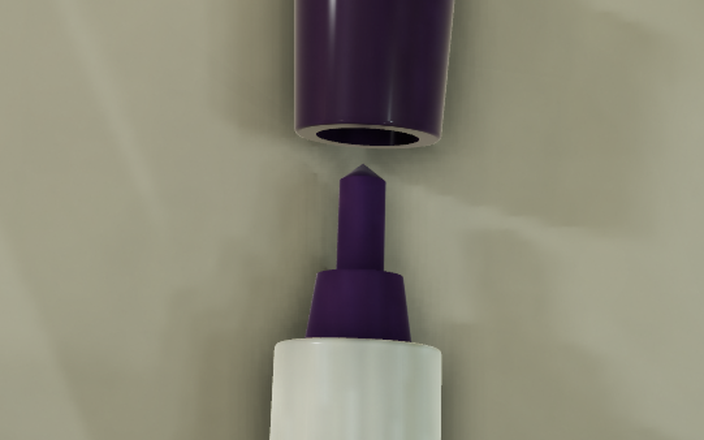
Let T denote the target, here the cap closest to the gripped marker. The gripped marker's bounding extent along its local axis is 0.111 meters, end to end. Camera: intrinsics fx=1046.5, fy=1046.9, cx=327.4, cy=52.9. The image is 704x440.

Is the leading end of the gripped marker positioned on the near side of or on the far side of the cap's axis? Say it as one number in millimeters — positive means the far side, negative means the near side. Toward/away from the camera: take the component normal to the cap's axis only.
-0.2

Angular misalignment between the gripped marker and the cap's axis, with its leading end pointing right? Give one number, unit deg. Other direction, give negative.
-1

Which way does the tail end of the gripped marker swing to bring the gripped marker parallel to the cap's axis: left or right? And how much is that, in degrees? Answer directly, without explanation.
left, 1°

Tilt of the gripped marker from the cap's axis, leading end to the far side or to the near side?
far side

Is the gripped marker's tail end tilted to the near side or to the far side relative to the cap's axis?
near side
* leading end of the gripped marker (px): [363, 163]
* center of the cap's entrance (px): [367, 137]
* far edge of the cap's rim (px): [366, 145]
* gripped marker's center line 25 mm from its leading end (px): [356, 408]
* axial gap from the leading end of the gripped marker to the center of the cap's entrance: 2.9 mm
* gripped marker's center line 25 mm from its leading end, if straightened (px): [351, 407]
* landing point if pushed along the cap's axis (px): [364, 136]
